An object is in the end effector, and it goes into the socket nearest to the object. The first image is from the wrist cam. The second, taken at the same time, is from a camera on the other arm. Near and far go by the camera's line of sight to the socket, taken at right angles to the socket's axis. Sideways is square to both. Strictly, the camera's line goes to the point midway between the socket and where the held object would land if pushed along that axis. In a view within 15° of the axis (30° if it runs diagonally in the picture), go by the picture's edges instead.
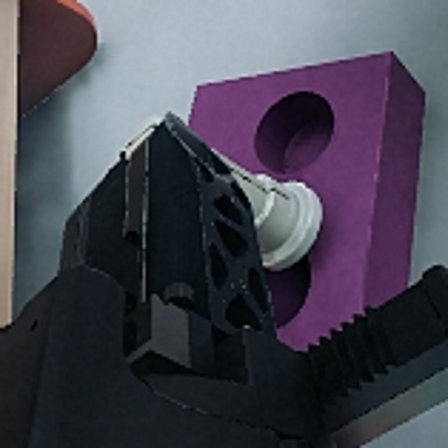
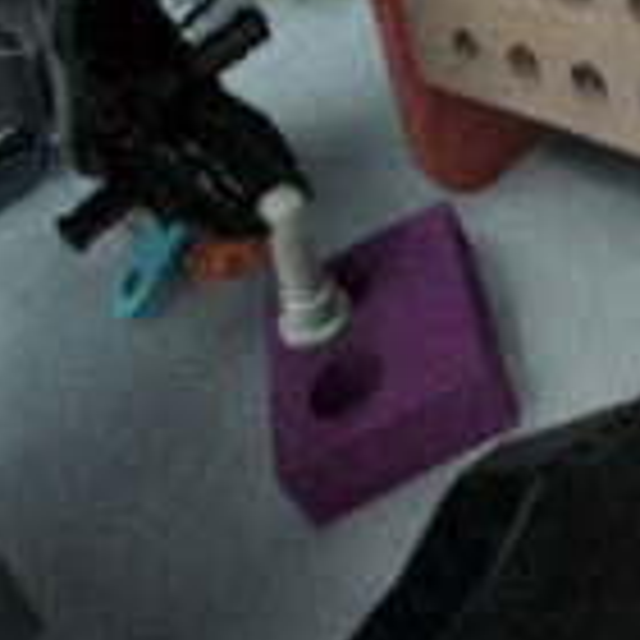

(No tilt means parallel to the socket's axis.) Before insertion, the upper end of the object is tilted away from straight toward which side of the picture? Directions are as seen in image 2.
Right
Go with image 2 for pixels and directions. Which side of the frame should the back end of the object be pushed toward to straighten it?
Left
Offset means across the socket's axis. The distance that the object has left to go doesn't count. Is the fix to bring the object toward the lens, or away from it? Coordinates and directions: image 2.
Away from the lens, 12.8 mm.
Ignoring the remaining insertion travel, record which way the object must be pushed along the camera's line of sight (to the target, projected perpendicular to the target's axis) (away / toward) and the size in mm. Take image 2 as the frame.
Away, 12.8 mm
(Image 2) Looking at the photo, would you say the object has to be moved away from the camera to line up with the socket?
Yes
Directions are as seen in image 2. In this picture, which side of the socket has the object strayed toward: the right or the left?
It has strayed toward the left.
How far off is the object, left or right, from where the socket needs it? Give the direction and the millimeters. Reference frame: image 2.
11.4 mm left
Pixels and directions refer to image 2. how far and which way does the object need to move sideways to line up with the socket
11.4 mm right
